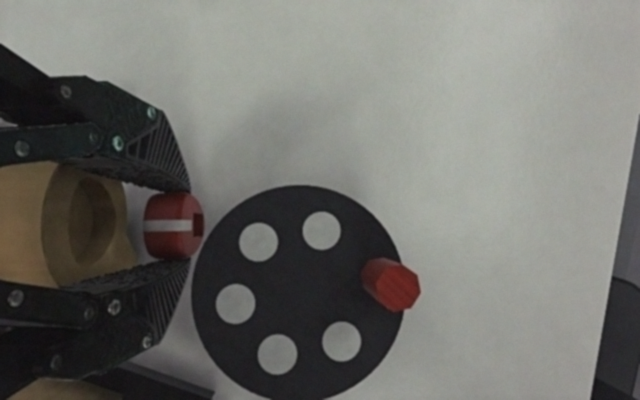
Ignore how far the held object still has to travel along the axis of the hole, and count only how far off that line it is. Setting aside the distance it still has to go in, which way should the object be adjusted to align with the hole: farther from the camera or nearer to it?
Nearer
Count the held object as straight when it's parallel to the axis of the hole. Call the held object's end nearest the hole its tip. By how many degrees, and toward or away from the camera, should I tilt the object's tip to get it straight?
6 degrees, toward the camera.
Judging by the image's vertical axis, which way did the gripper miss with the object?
Down
